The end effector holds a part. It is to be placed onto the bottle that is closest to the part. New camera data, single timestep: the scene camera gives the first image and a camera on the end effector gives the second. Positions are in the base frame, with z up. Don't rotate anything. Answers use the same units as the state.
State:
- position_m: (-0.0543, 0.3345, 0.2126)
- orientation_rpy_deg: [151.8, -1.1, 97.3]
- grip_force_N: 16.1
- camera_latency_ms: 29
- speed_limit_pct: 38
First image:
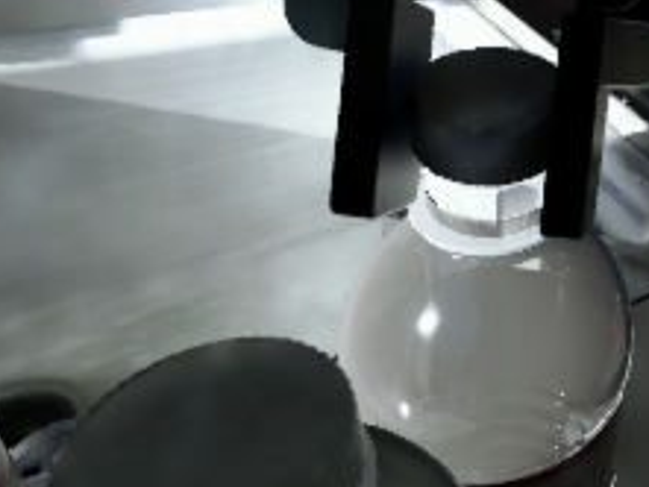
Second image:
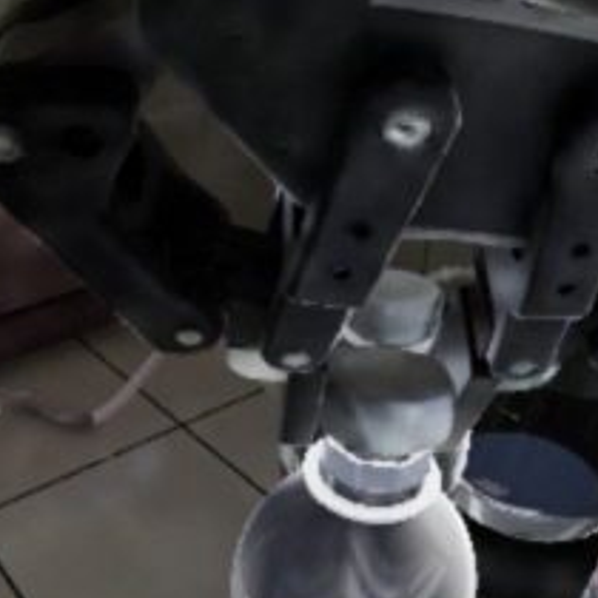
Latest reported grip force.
16.1 N

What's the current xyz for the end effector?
(-0.0543, 0.3345, 0.2126)
